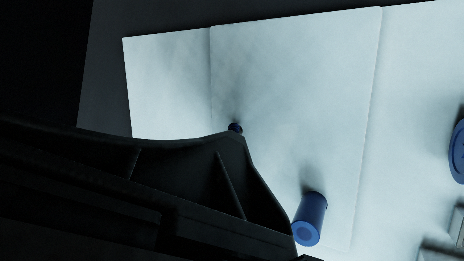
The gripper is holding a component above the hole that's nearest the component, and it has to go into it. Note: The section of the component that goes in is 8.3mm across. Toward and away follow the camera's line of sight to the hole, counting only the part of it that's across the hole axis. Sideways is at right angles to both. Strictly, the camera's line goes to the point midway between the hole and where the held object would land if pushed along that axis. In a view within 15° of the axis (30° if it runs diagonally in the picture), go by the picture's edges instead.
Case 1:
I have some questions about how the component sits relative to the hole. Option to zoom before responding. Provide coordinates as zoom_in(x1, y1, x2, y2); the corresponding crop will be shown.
zoom_in(190, 70, 290, 170)
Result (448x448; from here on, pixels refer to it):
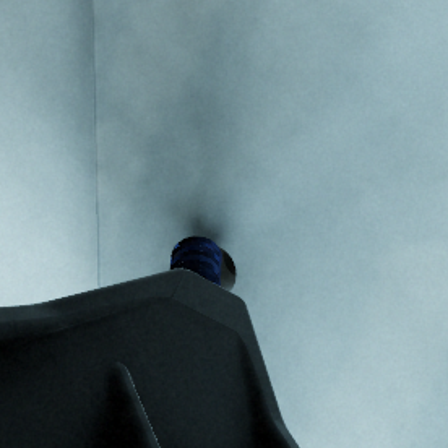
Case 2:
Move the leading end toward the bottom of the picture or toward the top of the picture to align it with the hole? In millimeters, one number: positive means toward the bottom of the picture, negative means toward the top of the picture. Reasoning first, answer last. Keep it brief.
Leading end at (196, 255), hole at (211, 271)
Gap along the axis ≈ 4.2 mm
Pushed straight in, it lands at (207, 251)
Its miss has a component of 20.2 px toward the top of the picture
Scale that way ≈ 5.97 px/mm
Offset = 20.2 / 5.97 = 3.4 mm
So: 3.4
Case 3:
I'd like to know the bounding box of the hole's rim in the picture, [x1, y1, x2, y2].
[187, 245, 235, 297]
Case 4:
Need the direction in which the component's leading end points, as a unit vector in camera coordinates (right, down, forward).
[0.05, -0.60, 0.80]
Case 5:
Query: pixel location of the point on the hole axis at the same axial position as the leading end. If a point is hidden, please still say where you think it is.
(199, 277)
